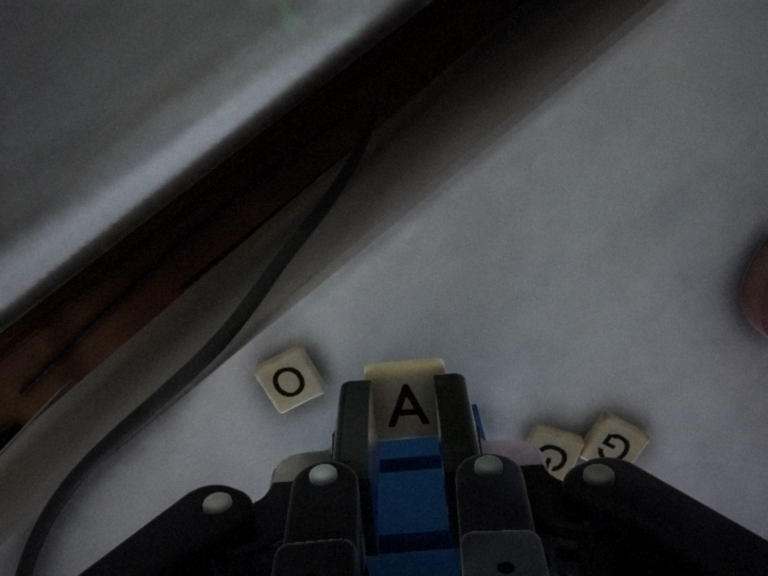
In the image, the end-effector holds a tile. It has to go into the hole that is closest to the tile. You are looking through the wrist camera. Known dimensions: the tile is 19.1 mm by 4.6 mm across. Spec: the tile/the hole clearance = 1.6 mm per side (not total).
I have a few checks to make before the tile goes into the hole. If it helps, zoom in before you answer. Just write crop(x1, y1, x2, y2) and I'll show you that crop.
crop(290, 216, 650, 576)
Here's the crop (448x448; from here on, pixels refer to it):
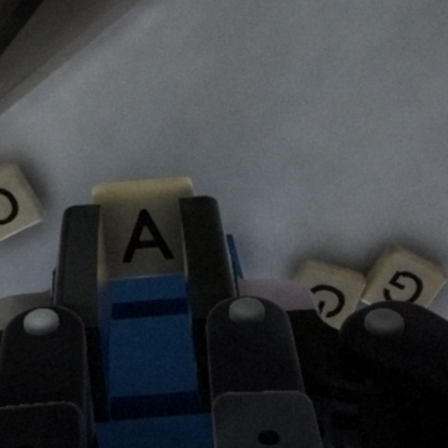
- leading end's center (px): [149, 273]
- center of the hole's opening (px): [161, 405]
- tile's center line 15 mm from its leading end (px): [143, 204]
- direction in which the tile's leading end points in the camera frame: [0.09, 0.95, 0.31]
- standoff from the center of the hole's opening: 34 mm
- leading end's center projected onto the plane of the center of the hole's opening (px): [163, 416]
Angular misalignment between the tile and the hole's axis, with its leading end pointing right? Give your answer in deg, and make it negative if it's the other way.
0
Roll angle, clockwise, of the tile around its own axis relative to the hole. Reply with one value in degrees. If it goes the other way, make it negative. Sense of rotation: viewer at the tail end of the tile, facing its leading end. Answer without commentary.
-1
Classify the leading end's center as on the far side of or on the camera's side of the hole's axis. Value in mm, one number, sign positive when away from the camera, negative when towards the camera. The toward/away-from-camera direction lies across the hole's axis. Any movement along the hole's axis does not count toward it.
-4
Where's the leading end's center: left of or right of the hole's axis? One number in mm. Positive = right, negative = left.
0
